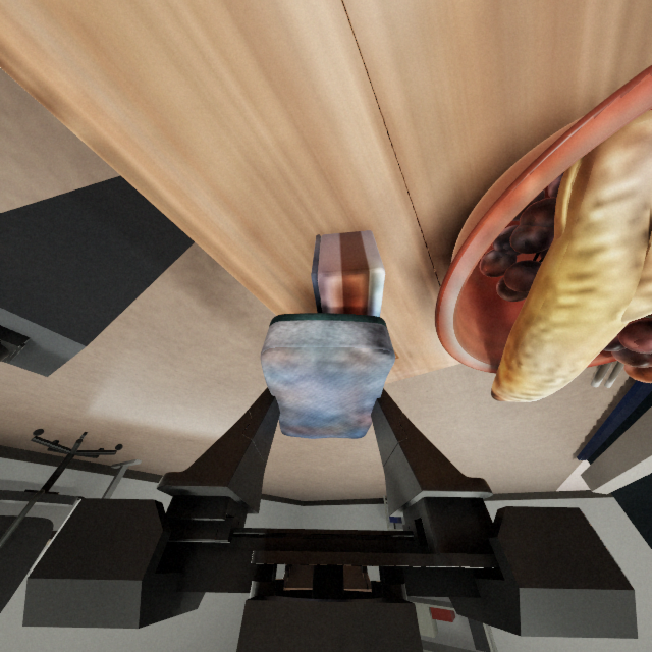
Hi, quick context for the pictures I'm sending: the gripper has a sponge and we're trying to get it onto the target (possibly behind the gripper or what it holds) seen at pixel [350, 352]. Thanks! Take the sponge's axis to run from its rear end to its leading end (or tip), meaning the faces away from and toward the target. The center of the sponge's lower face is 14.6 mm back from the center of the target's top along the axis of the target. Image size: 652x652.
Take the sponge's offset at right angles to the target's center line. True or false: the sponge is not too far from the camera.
False
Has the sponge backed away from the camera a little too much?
Yes
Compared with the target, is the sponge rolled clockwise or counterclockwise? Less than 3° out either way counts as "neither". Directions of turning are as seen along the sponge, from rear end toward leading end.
clockwise
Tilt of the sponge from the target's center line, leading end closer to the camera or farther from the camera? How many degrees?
farther, 3°
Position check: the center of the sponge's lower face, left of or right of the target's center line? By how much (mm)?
left, 17.9 mm
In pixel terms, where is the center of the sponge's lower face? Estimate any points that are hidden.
(326, 370)
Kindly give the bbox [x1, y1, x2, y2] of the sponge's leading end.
[266, 310, 388, 407]
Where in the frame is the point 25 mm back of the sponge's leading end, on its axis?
(325, 403)
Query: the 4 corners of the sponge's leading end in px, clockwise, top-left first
(266, 310), (388, 312), (362, 407), (287, 406)
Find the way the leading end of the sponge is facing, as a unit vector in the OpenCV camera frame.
[0.01, -0.67, 0.74]
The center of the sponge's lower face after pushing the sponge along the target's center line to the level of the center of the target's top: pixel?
(326, 354)
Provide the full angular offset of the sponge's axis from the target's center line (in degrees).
3°
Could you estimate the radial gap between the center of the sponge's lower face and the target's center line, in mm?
18.1 mm
